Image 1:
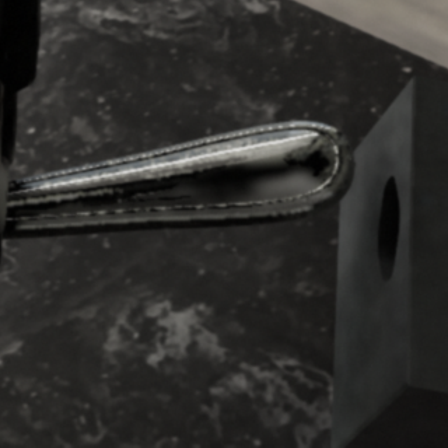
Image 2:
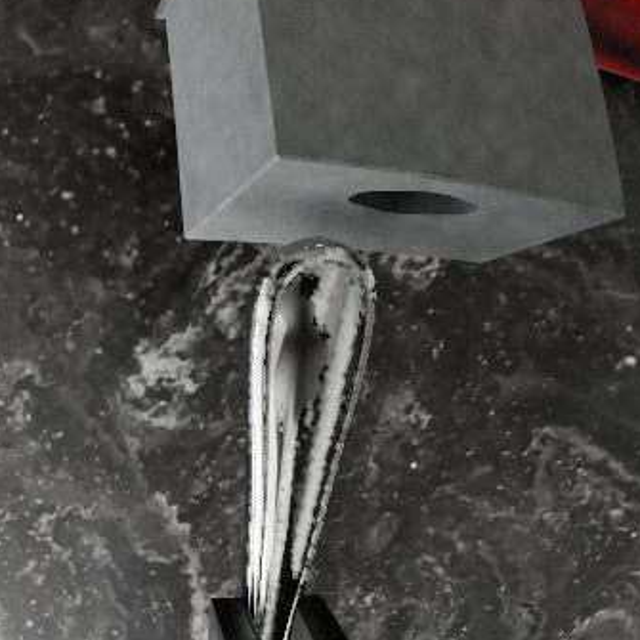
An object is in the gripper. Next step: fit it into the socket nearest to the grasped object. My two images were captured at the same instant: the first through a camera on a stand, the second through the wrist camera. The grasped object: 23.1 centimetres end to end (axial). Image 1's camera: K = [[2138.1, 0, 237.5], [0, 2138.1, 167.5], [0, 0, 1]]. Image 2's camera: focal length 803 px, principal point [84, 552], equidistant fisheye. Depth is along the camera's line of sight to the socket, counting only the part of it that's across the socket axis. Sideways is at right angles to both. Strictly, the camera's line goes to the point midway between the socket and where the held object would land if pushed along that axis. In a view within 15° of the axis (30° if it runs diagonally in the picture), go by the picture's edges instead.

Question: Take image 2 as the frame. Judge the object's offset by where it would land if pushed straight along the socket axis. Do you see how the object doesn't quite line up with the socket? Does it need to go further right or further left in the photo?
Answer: It needs to go further right.
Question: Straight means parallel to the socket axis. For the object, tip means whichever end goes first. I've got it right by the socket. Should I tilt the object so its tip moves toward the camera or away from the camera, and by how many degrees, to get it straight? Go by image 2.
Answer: Tip away from the camera, 30°
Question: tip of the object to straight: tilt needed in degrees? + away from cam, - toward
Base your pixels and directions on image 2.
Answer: +30°
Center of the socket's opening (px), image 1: [388, 229]
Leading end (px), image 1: [354, 161]
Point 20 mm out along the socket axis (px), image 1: [293, 210]
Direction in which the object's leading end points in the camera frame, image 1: [0.97, -0.14, -0.21]
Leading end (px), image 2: [320, 238]
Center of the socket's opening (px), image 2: [415, 203]
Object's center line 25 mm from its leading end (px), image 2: [305, 381]
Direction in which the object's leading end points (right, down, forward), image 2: [-0.03, -0.78, -0.63]
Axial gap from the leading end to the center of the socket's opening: 6.4 mm
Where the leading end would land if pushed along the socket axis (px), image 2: [317, 200]
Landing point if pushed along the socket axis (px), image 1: [383, 167]
